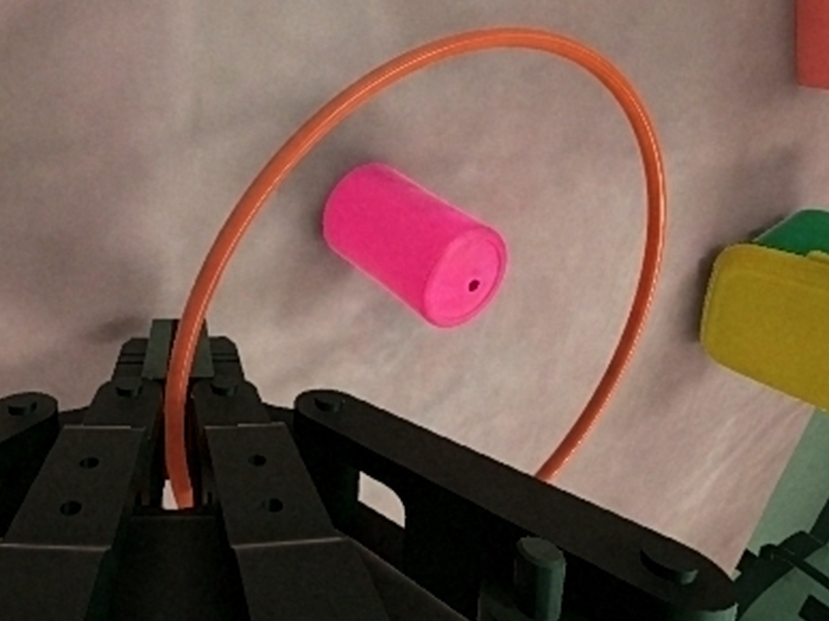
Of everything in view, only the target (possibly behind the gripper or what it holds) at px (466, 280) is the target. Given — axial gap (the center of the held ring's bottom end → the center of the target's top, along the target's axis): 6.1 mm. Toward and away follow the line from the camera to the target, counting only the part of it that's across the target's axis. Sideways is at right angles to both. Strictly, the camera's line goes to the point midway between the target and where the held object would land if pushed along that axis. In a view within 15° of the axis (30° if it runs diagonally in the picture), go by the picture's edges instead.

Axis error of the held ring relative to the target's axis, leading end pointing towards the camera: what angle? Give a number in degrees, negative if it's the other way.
-2
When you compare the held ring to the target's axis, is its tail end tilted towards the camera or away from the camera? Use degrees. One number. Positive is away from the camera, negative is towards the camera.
-2
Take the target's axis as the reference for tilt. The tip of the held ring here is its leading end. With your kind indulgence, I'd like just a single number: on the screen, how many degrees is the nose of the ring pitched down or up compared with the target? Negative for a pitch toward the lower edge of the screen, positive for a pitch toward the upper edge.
-3°
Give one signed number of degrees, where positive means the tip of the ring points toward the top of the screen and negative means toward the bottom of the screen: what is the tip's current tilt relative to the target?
-3
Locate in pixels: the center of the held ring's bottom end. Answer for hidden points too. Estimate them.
(447, 344)
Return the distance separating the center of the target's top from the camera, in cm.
15.9 cm
